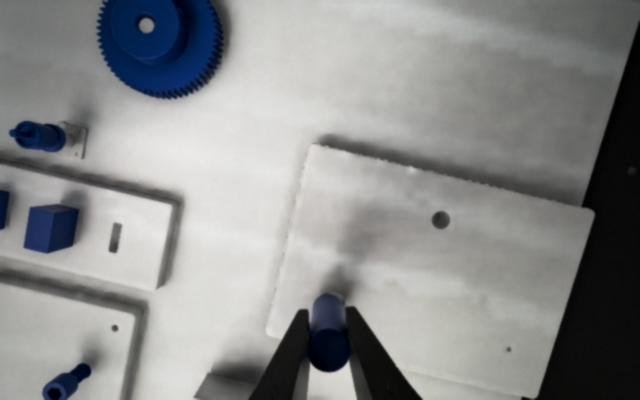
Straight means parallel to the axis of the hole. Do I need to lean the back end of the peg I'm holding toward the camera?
No.

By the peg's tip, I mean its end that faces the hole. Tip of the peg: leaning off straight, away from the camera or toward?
Away

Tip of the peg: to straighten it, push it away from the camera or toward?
Toward

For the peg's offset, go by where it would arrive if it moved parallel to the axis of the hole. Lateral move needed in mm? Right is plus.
2.0 mm

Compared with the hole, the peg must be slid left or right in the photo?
Right
